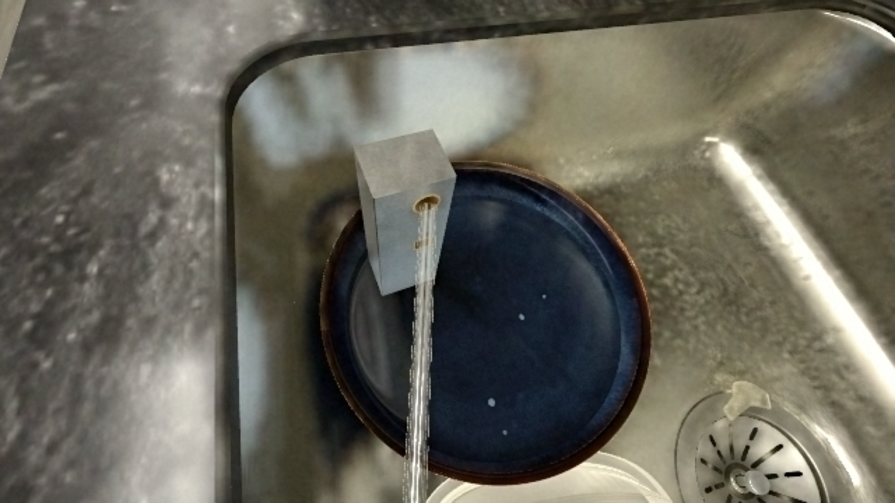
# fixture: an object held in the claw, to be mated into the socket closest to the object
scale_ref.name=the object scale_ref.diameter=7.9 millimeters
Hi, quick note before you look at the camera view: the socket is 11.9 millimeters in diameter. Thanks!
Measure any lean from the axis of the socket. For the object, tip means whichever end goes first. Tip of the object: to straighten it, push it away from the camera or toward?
Toward
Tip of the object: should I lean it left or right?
Left.
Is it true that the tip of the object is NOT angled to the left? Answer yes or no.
yes
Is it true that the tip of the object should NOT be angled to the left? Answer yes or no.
no
